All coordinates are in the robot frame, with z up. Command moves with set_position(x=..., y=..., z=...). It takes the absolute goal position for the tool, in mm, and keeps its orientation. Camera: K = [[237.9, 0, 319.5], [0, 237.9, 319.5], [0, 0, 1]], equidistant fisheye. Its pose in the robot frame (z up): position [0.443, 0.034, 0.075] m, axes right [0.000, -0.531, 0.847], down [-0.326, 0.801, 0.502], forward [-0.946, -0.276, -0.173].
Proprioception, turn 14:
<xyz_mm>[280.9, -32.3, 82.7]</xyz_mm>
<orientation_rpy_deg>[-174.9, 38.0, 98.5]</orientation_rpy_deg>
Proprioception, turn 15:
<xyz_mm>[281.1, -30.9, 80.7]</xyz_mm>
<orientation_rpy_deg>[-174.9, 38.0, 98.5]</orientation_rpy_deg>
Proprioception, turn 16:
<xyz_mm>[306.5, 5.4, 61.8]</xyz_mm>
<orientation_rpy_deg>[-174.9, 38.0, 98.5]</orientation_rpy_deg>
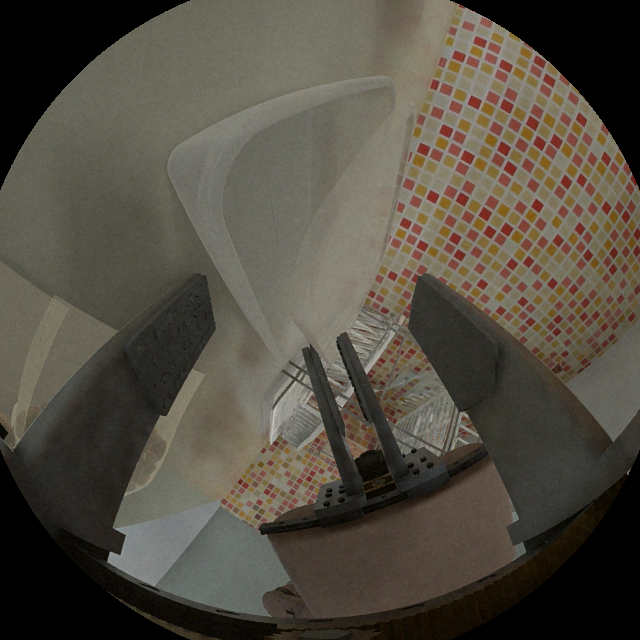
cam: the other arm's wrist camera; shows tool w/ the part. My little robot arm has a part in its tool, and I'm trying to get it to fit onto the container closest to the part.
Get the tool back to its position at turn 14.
set_position(x=280.9, y=-32.3, z=82.7)
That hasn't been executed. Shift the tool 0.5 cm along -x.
set_position(x=301.5, y=5.4, z=61.8)
